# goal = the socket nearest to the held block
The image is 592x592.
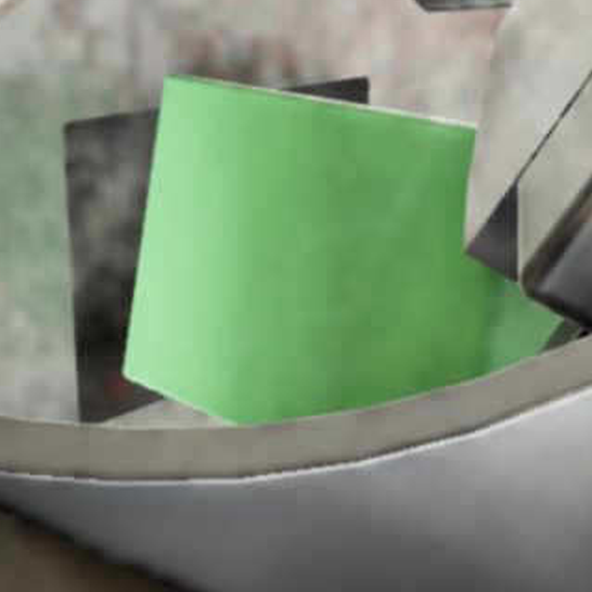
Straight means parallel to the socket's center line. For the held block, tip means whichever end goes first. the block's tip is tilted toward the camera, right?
no
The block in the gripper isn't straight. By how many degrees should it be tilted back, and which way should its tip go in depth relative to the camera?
8°, tip toward the camera
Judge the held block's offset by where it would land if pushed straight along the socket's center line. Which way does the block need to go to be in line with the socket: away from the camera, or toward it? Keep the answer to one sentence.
It needs to go toward the camera.
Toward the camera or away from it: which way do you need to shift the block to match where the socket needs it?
Toward
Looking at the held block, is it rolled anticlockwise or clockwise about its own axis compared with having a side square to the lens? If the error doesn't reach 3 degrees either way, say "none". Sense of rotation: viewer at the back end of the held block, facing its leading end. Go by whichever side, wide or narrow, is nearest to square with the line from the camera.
Anticlockwise
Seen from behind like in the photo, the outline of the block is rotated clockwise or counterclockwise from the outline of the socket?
clockwise
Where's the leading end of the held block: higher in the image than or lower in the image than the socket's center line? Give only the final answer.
Higher
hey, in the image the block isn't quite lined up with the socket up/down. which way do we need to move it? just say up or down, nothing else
down
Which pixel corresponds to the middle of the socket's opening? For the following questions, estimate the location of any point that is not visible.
[237, 237]
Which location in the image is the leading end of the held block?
[312, 236]
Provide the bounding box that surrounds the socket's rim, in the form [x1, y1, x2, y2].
[62, 75, 369, 431]
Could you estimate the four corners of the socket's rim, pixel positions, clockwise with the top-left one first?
[62, 122], [369, 75], [367, 322], [79, 431]
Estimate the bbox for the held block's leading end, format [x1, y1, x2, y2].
[119, 71, 470, 377]
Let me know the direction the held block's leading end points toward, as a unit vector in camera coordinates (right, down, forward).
[-0.73, -0.21, 0.66]
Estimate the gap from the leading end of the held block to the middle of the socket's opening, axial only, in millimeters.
5.7
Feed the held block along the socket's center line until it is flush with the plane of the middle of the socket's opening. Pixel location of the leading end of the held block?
[266, 227]
